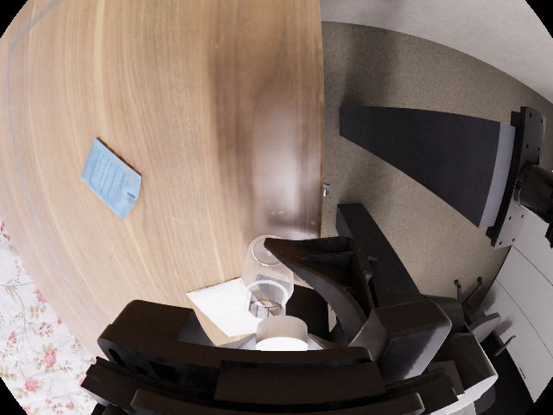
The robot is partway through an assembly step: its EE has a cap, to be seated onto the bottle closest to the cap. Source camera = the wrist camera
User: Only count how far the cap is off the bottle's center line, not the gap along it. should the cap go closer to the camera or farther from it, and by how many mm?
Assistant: closer to the camera, 4.1 mm

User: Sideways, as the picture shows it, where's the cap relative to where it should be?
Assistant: Too far right
